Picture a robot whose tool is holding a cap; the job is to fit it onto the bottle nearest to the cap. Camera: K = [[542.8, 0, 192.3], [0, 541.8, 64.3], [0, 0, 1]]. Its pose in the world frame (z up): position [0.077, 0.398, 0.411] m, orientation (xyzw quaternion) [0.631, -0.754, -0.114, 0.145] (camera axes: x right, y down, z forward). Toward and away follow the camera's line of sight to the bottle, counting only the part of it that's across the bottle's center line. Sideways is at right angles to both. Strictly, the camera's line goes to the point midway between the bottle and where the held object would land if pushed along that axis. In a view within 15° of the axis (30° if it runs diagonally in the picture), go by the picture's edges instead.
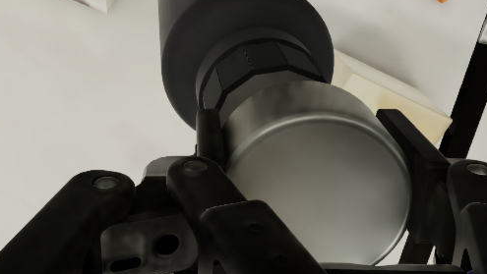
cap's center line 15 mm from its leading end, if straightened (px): (314, 191)
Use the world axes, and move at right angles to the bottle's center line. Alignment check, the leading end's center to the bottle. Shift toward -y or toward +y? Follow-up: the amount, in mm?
3 mm +y
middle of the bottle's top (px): (276, 128)
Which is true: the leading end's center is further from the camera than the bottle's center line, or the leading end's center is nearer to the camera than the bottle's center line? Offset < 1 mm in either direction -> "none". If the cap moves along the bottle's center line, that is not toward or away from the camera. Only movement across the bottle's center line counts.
further
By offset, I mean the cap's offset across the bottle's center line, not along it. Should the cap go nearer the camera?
Yes
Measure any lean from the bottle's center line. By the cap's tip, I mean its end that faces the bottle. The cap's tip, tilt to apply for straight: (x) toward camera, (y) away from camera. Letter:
x
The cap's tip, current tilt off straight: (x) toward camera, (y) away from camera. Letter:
y
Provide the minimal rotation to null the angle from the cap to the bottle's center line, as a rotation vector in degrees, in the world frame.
[5, -5, 0]
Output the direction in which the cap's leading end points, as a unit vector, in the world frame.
[-0.09, -0.09, -0.99]
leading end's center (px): (299, 161)
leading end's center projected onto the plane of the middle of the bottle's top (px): (284, 132)
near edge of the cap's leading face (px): (264, 88)
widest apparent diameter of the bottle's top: 136 px
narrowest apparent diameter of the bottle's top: 118 px
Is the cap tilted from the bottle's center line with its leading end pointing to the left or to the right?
right
